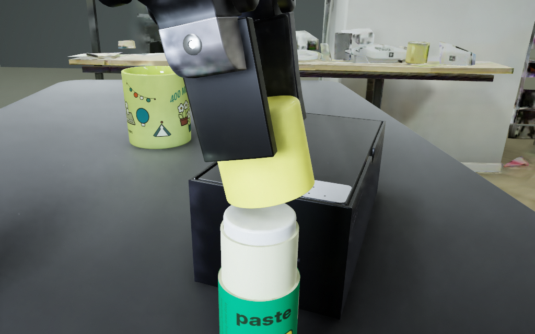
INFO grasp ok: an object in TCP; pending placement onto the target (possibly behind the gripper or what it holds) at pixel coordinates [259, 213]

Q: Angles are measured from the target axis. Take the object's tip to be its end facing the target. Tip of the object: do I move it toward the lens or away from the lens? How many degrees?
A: Away from the lens, 3°
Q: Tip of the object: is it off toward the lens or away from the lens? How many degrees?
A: Toward the lens, 3°
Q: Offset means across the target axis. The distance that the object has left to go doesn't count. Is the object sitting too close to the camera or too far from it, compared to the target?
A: Too far
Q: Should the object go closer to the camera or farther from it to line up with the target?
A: Closer
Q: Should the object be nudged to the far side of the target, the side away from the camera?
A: No
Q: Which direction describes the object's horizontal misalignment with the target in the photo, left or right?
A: Right
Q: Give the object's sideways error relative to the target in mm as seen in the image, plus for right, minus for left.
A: +3.4 mm
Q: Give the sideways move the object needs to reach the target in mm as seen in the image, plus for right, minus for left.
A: -3.4 mm
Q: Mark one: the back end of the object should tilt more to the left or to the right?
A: right
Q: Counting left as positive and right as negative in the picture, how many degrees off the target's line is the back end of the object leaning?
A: 13°
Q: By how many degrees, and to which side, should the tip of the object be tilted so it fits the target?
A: 13° to the left
